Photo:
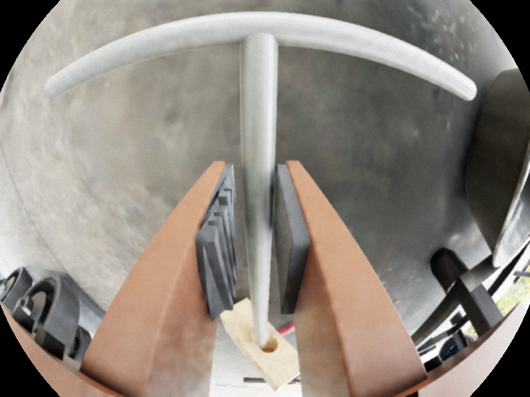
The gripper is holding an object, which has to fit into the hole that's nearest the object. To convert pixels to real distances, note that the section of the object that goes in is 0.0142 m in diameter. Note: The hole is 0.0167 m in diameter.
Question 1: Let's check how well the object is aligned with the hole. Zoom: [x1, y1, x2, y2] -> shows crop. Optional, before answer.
[210, 280, 310, 380]
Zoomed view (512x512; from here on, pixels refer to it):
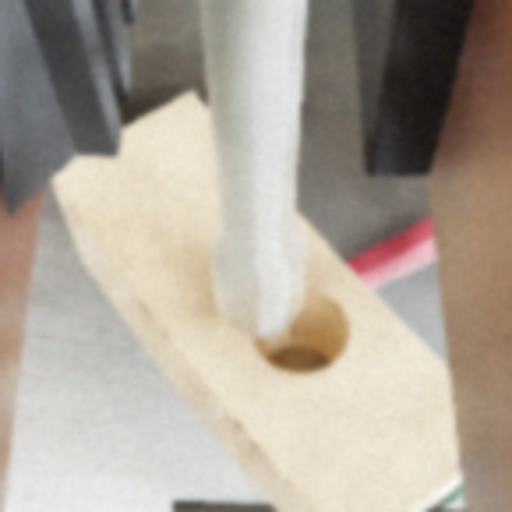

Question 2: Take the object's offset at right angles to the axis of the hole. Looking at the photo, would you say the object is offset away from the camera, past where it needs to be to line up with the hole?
Yes

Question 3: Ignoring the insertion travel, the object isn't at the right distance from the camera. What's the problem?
It's too far from the camera.

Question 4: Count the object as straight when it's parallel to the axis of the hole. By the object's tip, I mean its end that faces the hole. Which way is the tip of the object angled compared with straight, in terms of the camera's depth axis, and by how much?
Away from the camera, 2.0°

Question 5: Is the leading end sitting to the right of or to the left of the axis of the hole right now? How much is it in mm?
7.2 mm left

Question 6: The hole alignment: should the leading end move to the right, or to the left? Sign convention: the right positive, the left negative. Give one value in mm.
7.2

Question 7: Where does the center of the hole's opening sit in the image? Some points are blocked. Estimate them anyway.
[300, 330]

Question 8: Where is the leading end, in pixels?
[258, 298]

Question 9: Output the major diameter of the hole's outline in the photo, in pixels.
98

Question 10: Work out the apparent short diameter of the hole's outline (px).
85

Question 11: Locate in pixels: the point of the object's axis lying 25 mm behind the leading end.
[257, 250]

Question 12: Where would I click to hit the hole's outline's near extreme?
[300, 373]

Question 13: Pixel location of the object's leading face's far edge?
[259, 261]

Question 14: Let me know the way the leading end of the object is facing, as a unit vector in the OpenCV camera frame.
[-0.01, 0.86, 0.52]

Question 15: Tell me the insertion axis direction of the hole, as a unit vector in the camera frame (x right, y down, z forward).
[-0.01, 0.87, 0.49]

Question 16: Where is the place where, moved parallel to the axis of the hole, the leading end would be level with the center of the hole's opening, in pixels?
[259, 307]

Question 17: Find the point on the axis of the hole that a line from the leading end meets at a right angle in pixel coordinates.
[301, 322]
